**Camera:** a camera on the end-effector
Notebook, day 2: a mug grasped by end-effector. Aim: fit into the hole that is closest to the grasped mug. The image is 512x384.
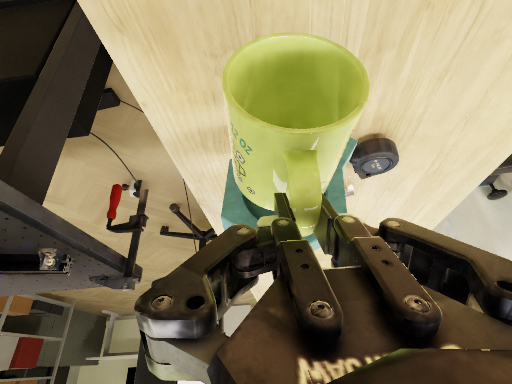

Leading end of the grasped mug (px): (281, 168)
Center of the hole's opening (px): (284, 189)
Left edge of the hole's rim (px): (242, 183)
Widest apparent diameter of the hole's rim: 86 px
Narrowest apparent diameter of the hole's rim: 73 px
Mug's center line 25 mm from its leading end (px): (284, 151)
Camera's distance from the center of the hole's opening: 29.3 cm
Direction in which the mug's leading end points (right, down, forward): [-0.01, 0.49, 0.87]
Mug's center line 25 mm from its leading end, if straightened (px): (283, 150)
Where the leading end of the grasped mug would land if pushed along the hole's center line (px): (278, 196)
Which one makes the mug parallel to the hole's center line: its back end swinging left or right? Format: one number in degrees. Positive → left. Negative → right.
+1
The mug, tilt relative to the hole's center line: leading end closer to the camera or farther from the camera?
Farther
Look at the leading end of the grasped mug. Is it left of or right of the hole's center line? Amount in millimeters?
5.6 mm left
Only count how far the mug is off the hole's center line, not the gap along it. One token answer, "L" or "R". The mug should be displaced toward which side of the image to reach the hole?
R
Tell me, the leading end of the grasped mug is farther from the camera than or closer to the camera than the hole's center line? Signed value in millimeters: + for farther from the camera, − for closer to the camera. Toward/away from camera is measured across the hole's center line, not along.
-9.5
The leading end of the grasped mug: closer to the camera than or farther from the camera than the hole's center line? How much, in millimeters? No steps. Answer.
9.5 mm closer
